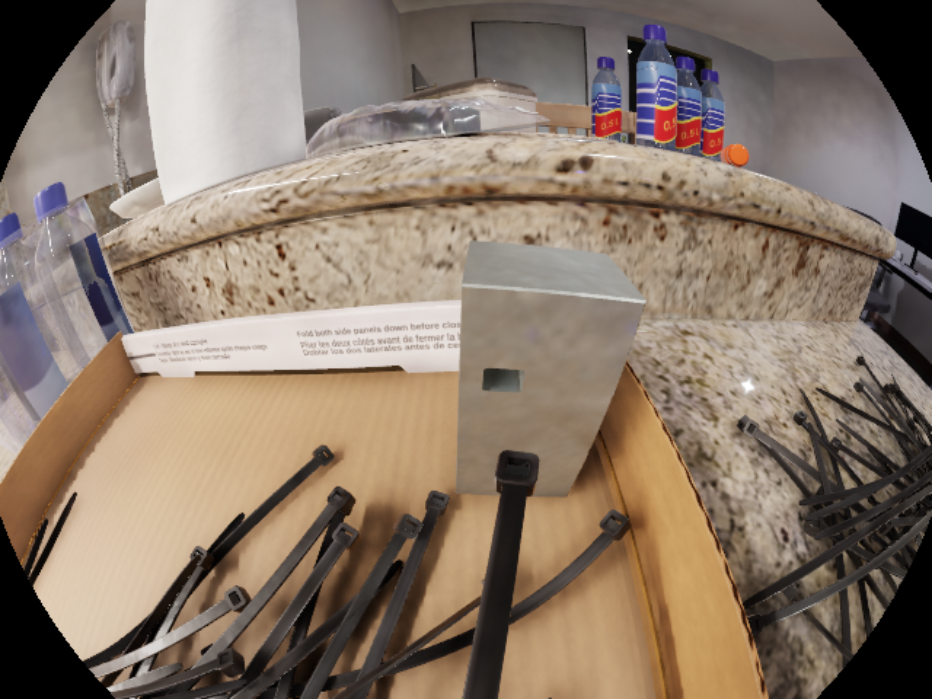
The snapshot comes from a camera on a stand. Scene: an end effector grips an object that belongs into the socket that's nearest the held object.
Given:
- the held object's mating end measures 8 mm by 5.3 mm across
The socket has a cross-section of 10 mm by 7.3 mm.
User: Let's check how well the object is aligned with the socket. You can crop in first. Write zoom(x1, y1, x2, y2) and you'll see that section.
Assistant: zoom(350, 299, 750, 699)
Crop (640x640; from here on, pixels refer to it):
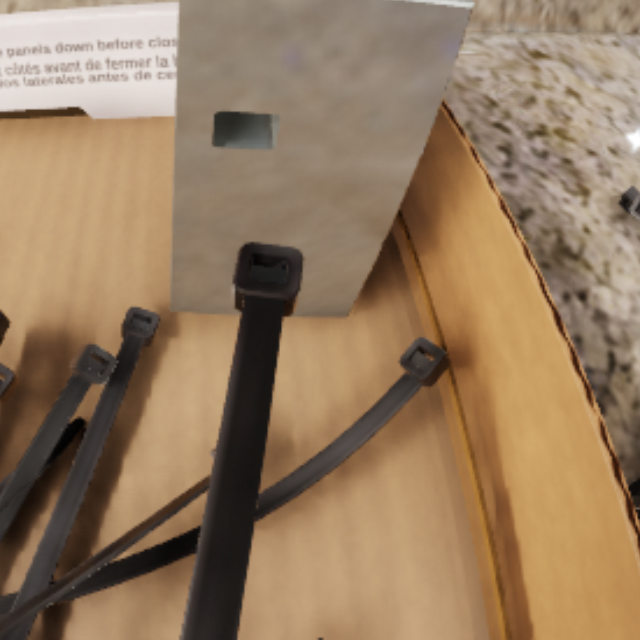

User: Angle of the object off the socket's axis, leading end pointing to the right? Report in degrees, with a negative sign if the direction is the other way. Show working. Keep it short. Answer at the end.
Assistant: Leading end at (268, 251)
30 mm back along its center line: (275, 508)
If it were straight, that would be at (274, 508)
The difference has a component of 0.5 px to the right
At about 11.46 px/mm, that's 0.5 / 11.46 = 0.0 mm
Its back end leans asin(0.0 / 30) = 0° that way
Final answer: 0

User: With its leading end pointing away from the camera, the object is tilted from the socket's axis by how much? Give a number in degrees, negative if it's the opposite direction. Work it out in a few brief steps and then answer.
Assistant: Leading end at (268, 251)
30 mm back along its center line: (275, 508)
If it were straight, that would be at (274, 508)
The difference has a component of 0.1 px further from the camera
At about 1.86 px/mm, that's 0.1 / 1.86 = 0.1 mm
Its back end leans asin(0.1 / 30) = 0° that way
Final answer: 0

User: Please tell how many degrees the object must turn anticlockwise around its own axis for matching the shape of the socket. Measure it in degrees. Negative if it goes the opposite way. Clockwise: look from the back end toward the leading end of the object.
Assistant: -4

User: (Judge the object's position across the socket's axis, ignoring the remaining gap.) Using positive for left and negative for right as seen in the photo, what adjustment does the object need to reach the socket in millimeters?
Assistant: +2.3 mm

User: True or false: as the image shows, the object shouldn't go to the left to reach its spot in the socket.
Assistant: False

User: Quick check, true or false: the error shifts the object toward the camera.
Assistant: True

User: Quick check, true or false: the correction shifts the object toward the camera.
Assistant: False

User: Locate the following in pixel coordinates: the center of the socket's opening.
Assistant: (245, 131)

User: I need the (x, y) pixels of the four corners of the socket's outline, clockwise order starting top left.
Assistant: (214, 110), (281, 114), (274, 150), (211, 146)

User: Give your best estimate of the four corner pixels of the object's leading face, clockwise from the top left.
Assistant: (238, 238), (300, 238), (296, 263), (237, 264)

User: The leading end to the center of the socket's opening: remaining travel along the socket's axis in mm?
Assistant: 24.7 mm

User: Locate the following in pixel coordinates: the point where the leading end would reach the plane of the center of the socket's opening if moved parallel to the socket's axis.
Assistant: (260, 120)
